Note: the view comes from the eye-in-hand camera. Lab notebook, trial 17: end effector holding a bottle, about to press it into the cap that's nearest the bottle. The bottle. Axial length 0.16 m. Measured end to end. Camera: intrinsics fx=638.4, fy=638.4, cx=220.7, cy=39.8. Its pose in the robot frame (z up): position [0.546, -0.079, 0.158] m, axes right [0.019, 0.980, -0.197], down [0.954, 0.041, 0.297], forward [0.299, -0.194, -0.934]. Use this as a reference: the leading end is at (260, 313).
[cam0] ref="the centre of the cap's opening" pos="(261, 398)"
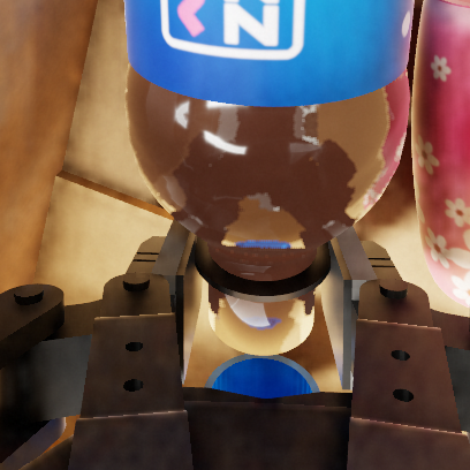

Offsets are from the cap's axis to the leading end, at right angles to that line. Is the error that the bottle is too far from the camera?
Yes

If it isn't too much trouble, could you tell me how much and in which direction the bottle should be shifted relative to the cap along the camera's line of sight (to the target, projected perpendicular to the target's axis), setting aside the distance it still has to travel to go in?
2.4 mm toward the camera

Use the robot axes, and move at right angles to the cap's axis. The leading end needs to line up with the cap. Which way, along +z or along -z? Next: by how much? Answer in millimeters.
+z, 2.4 mm

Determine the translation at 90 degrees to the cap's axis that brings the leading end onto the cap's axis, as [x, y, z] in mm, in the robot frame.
[0.0, 0.5, 2.4]

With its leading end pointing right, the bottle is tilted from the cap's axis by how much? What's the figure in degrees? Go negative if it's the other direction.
-0.9

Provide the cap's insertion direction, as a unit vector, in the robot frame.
[1.00, 0.00, 0.00]

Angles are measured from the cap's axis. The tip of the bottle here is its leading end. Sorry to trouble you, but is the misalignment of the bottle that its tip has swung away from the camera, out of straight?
Yes

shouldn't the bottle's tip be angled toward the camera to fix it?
yes

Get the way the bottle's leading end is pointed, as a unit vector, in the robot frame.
[1.00, -0.02, -0.05]
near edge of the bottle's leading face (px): (260, 355)
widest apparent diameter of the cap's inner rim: 104 px
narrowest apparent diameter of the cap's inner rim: 85 px
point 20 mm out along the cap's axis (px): (261, 332)
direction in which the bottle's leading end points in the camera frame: [0.01, 0.94, 0.35]
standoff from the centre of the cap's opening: 23.6 mm
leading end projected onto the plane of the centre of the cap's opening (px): (261, 390)
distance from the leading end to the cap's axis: 2.4 mm
